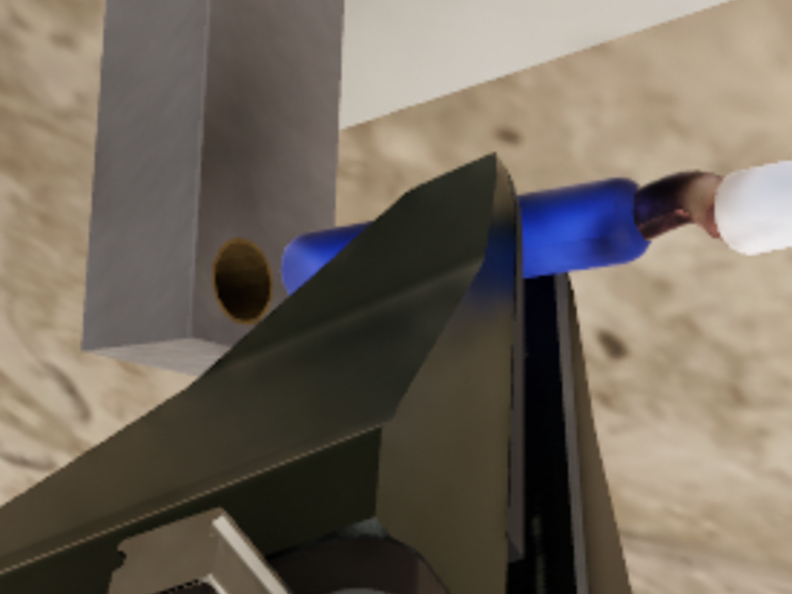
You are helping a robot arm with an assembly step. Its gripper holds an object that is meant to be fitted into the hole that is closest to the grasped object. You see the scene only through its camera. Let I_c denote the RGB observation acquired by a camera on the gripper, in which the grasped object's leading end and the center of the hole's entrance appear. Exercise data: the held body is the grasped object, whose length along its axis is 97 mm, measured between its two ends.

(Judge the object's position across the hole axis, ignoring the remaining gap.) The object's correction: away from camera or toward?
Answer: Away from the camera.
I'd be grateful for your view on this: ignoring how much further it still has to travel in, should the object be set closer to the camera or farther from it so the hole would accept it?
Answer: farther
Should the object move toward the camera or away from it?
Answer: away
